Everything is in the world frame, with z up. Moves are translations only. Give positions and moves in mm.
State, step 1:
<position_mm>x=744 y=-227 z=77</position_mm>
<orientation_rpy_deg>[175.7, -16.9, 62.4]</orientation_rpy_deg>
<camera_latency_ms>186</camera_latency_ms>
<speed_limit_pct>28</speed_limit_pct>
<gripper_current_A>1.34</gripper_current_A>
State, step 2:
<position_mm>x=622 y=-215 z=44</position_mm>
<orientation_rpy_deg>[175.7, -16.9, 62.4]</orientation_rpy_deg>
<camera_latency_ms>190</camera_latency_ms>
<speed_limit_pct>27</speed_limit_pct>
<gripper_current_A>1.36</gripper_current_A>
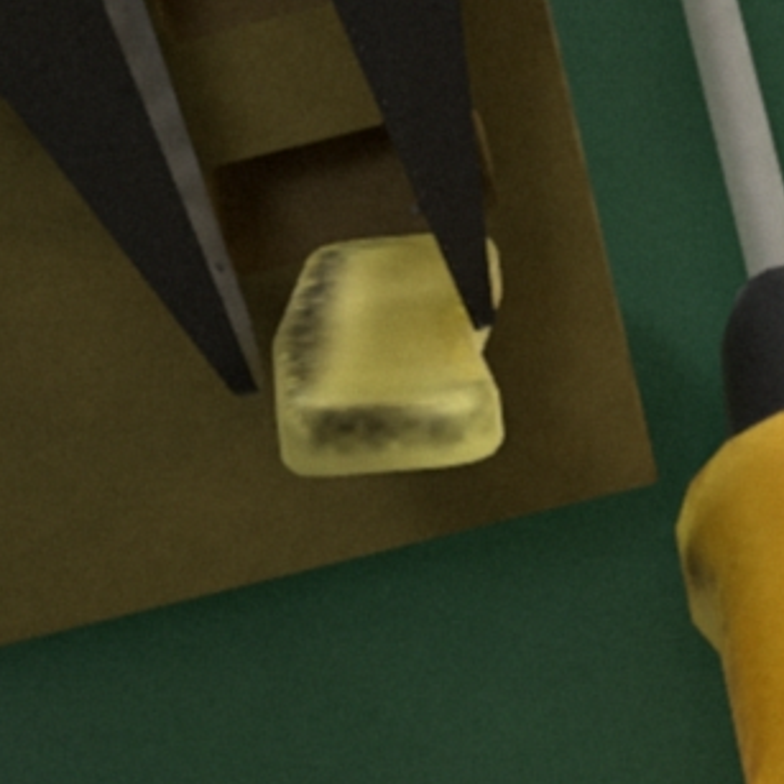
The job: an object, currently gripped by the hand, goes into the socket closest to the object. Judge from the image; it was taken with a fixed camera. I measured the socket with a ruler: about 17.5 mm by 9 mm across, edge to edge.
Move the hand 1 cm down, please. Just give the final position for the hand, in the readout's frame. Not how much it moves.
x=622 y=-215 z=34
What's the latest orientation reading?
[175.7, -16.9, 62.4]
